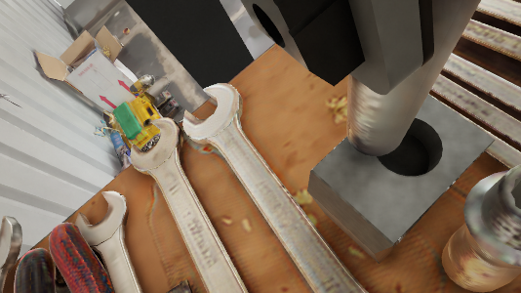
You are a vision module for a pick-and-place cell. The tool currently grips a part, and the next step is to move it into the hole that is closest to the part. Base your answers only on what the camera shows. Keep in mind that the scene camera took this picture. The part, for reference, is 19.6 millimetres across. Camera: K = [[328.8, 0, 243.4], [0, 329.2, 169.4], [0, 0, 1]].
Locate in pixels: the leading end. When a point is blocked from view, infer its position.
(375,129)

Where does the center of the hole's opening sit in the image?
(407,145)

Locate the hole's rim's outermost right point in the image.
(442,143)

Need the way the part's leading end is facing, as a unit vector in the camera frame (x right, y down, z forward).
[0.30, 0.17, 0.94]

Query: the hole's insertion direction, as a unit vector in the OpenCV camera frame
[0.14, 0.33, 0.93]

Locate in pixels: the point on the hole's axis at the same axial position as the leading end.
(410,141)

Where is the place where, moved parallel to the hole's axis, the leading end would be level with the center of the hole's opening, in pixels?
(372,134)

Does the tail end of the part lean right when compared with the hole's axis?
no

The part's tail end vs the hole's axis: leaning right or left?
left

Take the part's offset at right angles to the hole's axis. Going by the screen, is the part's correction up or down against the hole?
The correction is down on the screen.

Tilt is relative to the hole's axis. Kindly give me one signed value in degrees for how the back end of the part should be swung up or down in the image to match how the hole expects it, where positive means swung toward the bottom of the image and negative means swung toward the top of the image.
-9°

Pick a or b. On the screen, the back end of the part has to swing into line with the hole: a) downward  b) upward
b

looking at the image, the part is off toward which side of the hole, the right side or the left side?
the left side

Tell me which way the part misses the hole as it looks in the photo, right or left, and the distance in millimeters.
Left, 11.4 millimeters
